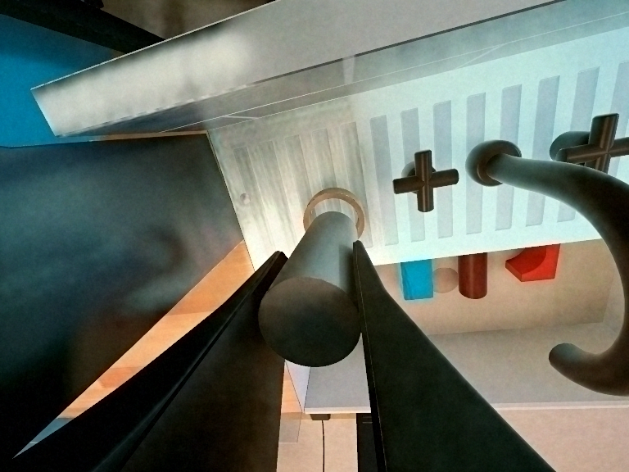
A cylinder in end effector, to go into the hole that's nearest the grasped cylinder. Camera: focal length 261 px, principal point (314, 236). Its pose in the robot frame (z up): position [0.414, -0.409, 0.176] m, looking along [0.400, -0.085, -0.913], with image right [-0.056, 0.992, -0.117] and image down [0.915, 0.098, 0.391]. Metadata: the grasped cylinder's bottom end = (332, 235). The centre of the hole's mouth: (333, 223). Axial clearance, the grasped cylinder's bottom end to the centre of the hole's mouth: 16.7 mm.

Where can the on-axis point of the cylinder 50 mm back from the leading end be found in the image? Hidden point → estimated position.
(323, 268)
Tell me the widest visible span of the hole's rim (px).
50 px
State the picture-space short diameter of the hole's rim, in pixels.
47 px
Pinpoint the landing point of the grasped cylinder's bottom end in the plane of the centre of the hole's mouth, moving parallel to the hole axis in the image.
(334, 225)
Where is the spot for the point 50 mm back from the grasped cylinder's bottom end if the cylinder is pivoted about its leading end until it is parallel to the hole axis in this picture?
(326, 280)
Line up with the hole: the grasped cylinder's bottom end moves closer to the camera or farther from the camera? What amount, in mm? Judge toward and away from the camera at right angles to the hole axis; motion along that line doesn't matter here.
closer, 1.4 mm
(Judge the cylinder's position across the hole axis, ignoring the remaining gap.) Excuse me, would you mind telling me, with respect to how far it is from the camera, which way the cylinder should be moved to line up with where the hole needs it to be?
Nearer the camera
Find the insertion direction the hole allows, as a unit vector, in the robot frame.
[0.00, 0.00, -1.00]
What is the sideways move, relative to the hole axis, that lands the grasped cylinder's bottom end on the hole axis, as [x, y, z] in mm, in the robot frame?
[-1.4, -0.5, 0.0]
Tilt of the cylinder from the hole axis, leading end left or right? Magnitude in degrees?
right, 2 degrees
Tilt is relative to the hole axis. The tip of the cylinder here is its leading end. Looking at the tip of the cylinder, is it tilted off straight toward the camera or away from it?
Away
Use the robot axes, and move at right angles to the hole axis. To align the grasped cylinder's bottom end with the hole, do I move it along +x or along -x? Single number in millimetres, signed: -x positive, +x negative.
1.4
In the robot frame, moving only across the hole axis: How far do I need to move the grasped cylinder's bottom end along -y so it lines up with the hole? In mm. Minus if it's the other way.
0.5
